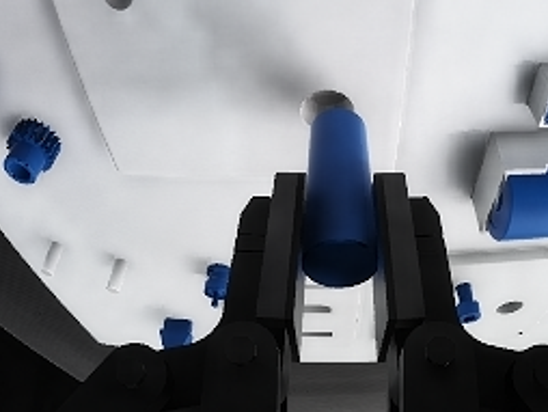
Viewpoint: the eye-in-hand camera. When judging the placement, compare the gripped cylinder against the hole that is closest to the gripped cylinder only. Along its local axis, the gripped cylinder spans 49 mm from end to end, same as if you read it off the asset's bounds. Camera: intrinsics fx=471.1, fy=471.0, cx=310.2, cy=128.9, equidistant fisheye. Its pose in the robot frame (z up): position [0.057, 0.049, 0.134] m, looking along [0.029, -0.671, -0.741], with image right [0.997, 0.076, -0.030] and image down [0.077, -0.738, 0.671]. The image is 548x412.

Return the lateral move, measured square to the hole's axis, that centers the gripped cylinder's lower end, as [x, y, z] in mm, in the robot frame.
[-2.6, -5.1, 0.0]
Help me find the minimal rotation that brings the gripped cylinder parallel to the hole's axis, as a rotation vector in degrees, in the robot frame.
[8, 1, 0]
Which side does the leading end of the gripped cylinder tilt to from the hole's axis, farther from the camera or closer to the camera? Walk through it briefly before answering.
Leading end at x=338, y=131
30 mm back along its center line: x=339, y=203
If it were straight, that would be at x=339, y=215
The difference has a component of 10.8 px closer to the camera
At about 2.58 px/mm, that's 10.8 / 2.58 = 4.2 mm
Its tail end leans asin(4.2 / 30) = 8° that way, so its leading end points farther from the camera
Final answer: farther
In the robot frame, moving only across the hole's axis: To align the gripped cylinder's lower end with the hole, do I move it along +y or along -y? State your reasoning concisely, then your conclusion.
Move right ≈ -3.2 mm, along [0.99, 0.11, 0.00]
Move farther from the camera ≈ 4.8 mm, along [0.11, -0.99, 0.00]
y: -3.2 × 0.11 + 4.8 × -0.99 = -5.1 mm
Final answer: -y
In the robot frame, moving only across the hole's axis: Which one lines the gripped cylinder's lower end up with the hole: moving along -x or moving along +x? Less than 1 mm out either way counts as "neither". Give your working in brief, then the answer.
Move right ≈ -3.2 mm, along [0.99, 0.11, 0.00]
Move farther from the camera ≈ 4.8 mm, along [0.11, -0.99, 0.00]
x: -3.2 × 0.99 + 4.8 × 0.11 = -2.6 mm
Final answer: -x
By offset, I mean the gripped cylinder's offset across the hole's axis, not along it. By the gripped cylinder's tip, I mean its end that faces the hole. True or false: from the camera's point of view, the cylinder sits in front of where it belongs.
True
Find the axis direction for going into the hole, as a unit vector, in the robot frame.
[0.00, 0.00, -1.00]
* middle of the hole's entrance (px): x=327, y=111
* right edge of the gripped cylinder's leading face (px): x=366, y=131
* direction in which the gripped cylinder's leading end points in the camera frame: [0.04, -0.56, 0.83]
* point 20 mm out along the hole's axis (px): x=327, y=157
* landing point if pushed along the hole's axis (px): x=337, y=99
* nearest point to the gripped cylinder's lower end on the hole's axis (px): x=327, y=143
